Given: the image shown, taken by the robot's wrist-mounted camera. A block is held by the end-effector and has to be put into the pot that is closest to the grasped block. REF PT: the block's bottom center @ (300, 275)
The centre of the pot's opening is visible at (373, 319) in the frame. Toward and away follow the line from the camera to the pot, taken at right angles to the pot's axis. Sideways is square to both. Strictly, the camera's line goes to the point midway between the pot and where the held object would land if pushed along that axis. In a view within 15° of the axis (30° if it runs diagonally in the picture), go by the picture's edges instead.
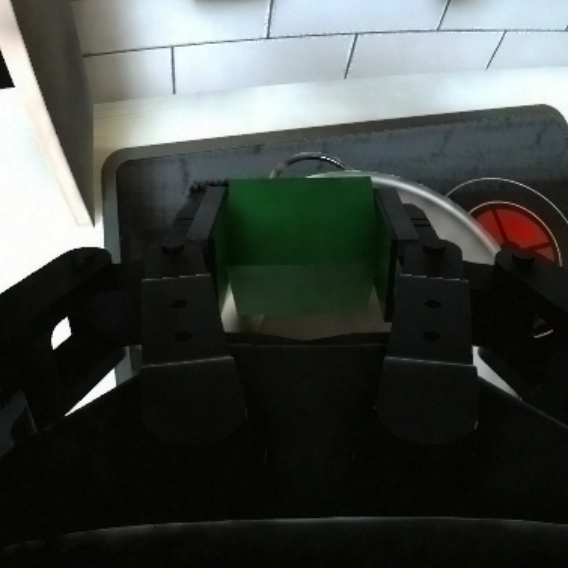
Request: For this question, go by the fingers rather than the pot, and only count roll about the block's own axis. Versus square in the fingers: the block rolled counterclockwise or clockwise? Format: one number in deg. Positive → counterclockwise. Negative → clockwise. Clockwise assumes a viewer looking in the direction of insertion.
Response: 2
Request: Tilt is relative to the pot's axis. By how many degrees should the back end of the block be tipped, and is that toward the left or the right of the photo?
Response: 6°, toward the right.
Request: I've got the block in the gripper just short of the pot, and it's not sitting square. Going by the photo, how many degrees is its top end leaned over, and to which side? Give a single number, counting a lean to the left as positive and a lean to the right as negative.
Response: 6°
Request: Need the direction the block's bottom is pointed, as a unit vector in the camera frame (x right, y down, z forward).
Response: [0.00, 0.60, 0.80]
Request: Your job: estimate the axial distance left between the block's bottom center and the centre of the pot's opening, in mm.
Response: 16.4 mm
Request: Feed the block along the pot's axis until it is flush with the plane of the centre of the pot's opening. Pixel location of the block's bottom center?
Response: (294, 293)
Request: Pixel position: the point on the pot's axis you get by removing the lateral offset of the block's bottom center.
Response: (386, 303)
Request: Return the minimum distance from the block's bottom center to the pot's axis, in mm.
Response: 28.9 mm
